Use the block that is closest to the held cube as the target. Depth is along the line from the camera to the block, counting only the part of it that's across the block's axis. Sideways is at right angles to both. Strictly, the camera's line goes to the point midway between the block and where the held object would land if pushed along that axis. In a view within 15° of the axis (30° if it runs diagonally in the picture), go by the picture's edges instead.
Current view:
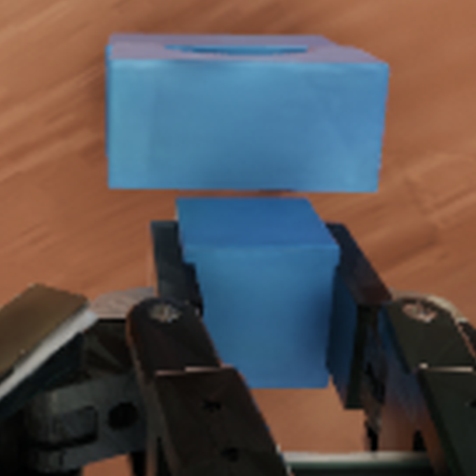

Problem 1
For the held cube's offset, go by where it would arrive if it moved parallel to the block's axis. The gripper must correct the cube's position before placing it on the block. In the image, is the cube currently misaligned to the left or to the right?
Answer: To the left
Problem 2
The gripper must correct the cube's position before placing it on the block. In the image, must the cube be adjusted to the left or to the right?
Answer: To the right
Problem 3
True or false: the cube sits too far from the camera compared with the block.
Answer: True
